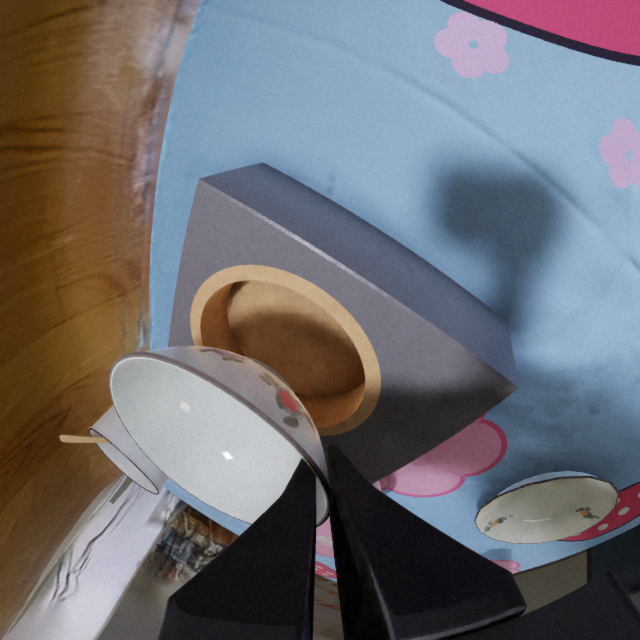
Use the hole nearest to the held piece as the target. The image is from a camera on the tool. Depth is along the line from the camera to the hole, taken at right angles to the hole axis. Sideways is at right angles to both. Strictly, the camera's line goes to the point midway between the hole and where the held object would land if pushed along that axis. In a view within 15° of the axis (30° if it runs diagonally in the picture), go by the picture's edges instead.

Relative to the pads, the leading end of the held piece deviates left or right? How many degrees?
21 degrees right

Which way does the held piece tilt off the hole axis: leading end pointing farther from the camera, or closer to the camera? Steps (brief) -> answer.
If it were straight, the held piece would be seen about 57° from end-on
It's seen about 53° from end-on
Its tail end leans 57 - 53 = 4° closer to the camera, so its leading end points farther from the camera
=> farther

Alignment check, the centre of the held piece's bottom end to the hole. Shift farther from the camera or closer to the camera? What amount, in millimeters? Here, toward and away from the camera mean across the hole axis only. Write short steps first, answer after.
Leading end at x=254, y=395, hole at x=274, y=365
Gap along the axis ≈ 13.7 mm
Pushed straight in, it lands at x=269, y=374
Its miss has a component of 10.3 px farther from the camera
Scale that way ≈ 1.45 px/mm
Offset = 10.3 / 1.45 = 7.1 mm
=> 7.1 mm closer

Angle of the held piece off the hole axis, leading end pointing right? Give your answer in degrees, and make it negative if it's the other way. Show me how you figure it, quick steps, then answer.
Leading end at x=254, y=395
30 mm back along its center line: x=215, y=448
If it were straight, that would be at x=214, y=449
The difference has a component of 0.7 px right
At about 2.81 px/mm, that's 0.7 / 2.81 = 0.2 mm
Its tail end leans asin(0.2 / 30) = 0° that way
=> 0

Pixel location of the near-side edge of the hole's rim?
x=318, y=305

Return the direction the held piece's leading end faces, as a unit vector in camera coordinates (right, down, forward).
[0.32, -0.48, 0.81]

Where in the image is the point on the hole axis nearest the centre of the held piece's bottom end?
x=258, y=386
